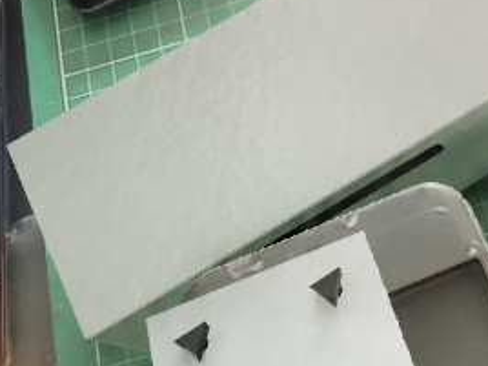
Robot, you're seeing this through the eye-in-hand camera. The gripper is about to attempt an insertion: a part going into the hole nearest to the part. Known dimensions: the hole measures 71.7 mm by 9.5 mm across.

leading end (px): (311, 228)
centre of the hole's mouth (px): (329, 213)
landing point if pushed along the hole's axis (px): (289, 188)

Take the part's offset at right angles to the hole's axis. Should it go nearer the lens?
No
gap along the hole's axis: 0.0106 m
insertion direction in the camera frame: [-0.49, -0.78, 0.39]

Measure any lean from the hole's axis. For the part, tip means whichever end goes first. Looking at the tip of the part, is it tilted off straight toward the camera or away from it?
Away

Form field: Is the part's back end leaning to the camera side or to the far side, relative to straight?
The back end leans 6° to the camera side.

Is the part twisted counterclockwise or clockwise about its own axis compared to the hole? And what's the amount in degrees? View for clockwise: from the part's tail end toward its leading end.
0°

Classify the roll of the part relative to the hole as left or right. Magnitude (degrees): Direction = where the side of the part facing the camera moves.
0°
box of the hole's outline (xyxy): [213, 143, 444, 283]
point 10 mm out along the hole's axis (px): (348, 245)
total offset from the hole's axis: 0.0345 m
